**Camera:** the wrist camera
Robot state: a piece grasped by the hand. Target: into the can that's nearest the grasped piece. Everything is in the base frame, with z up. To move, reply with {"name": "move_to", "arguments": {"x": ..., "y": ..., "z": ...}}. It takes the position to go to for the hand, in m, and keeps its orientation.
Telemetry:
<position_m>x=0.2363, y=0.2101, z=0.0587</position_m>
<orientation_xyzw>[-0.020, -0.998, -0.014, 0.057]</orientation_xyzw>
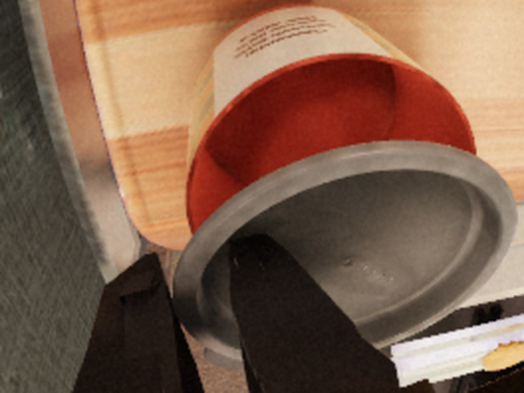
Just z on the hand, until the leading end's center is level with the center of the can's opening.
{"name": "move_to", "arguments": {"x": 0.2363, "y": 0.2101, "z": 0.0458}}

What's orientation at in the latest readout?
[-0.020, -0.998, -0.014, 0.057]
